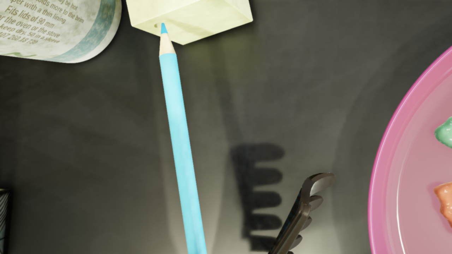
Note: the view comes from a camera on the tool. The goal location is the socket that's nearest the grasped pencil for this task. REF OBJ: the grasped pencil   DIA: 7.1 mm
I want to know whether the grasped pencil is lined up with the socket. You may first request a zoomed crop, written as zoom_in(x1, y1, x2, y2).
zoom_in(100, 0, 210, 110)
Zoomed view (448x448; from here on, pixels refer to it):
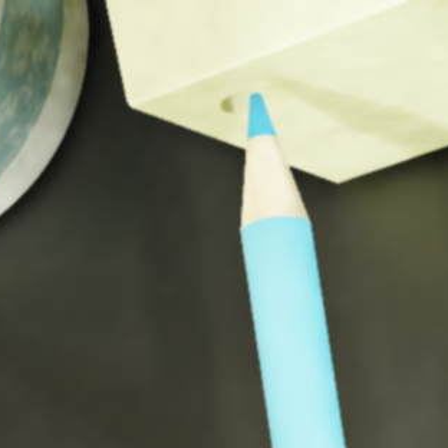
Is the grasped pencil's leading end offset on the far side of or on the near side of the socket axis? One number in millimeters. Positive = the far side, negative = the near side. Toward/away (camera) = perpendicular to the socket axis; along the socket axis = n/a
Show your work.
Leading end at (255, 93), socket at (255, 100)
Gap along the axis ≈ 2.5 mm
Pushed straight in, it lands at (250, 69)
Its miss has a component of 31.5 px to the near side
Scale that way ≈ 3.38 px/mm
Offset = 31.5 / 3.38 = 9.3 mm
So: -9.3
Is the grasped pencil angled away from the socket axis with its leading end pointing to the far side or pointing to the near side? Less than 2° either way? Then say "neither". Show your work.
Leading end at (255, 93)
30 mm back along its center line: (298, 375)
If it were straight, that would be at (316, 377)
The difference has a component of 3.8 px to the near side
At about 1.67 px/mm, that's 3.8 / 1.67 = 2.3 mm
Its back end leans asin(2.3 / 30) = 4° that way, so its leading end points to the far side
So: Far side
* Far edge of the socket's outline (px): (257, 112)
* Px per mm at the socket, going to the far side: 3.2
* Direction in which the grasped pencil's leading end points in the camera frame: [-0.16, -0.98, 0.13]
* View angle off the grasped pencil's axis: 66°
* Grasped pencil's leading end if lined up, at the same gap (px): (259, 122)
